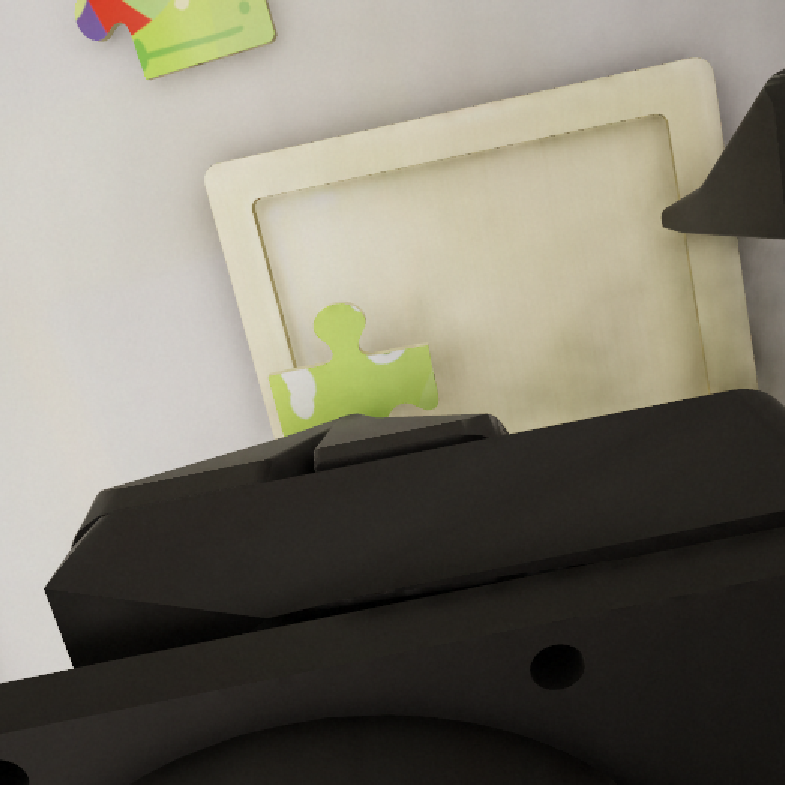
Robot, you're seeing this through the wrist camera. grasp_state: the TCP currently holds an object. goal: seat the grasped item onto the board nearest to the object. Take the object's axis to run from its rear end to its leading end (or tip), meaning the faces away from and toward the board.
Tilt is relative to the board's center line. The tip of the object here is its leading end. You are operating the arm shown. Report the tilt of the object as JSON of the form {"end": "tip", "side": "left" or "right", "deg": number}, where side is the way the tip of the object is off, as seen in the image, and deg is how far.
{"end": "tip", "side": "left", "deg": 7}

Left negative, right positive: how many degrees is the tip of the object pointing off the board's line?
-7°

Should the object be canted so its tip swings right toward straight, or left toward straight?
Right

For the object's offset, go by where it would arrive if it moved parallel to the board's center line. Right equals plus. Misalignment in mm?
-22.8 mm

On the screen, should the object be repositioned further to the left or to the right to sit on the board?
It should be repositioned further to the right.

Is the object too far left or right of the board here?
left

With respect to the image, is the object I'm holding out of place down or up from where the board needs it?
down

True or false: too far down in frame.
True

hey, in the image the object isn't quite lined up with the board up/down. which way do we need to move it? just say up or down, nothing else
up
